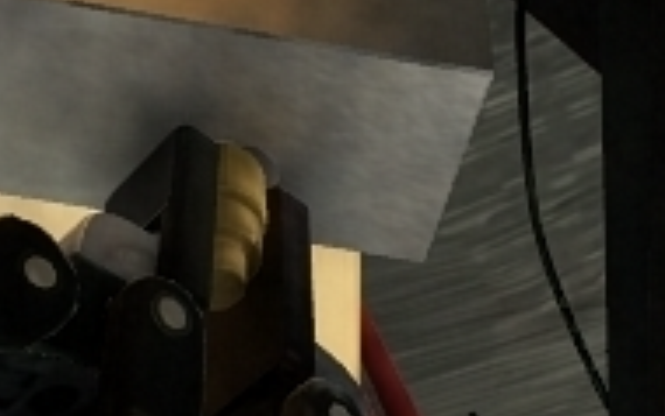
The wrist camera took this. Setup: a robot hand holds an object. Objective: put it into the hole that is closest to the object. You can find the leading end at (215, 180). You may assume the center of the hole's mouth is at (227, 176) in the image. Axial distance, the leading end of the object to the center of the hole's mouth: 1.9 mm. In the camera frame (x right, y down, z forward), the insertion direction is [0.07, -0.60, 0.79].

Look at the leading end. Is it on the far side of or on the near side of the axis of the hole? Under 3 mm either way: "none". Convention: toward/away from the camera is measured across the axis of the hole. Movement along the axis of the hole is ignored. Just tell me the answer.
none
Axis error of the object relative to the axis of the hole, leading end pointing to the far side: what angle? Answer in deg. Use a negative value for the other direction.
9
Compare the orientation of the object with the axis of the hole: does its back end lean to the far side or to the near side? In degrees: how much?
9° to the near side
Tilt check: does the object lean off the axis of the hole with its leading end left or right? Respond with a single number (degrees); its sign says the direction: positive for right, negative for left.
-5
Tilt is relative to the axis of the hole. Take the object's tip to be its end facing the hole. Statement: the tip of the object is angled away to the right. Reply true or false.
false
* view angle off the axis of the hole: 47°
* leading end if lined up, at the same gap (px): (226, 185)
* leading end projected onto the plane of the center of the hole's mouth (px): (216, 172)
